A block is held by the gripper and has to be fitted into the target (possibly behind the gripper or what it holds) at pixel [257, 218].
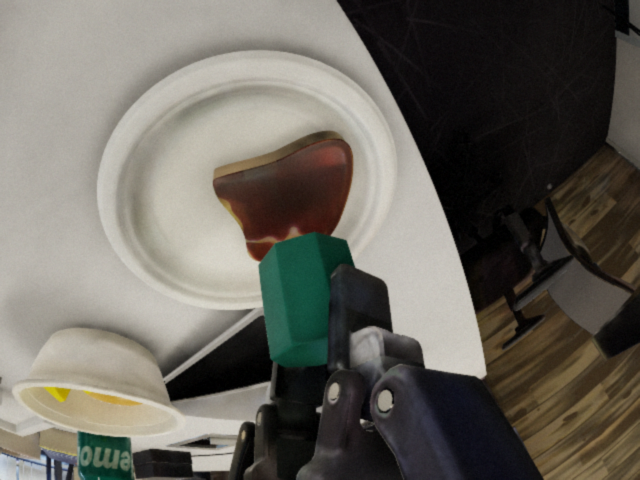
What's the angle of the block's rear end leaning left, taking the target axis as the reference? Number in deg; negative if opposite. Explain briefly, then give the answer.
Leading end at (305, 261)
30 mm back along its center line: (320, 327)
If it were straight, that would be at (327, 320)
The difference has a component of 8.6 px left
At about 2.72 px/mm, that's 8.6 / 2.72 = 3.2 mm
Its rear end leans asin(3.2 / 30) = 6° that way, so its leading end points right
Answer: 6
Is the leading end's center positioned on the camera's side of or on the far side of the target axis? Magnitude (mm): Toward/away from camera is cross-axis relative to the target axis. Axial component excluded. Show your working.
Leading end at (305, 261), target at (257, 218)
Gap along the axis ≈ 30.0 mm
Pushed straight in, it lands at (289, 218)
Its miss has a component of 8.4 px away from the camera
Scale that way ≈ 1.58 px/mm
Offset = 8.4 / 1.58 = 5.3 mm
Answer: Far side, 5.3 mm
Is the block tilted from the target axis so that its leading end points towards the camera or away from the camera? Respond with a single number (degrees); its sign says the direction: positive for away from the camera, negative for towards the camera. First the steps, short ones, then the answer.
Leading end at (305, 261)
30 mm back along its center line: (320, 327)
If it were straight, that would be at (327, 320)
The difference has a component of 5.7 px away from the camera
At about 1.27 px/mm, that's 5.7 / 1.27 = 4.5 mm
Its rear end leans asin(4.5 / 30) = 9° that way, so its leading end points towards the camera
Answer: -9
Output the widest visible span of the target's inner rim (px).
265 px
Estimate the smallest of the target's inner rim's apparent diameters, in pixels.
217 px
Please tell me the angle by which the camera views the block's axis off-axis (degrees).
58°
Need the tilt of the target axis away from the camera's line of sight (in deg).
39°
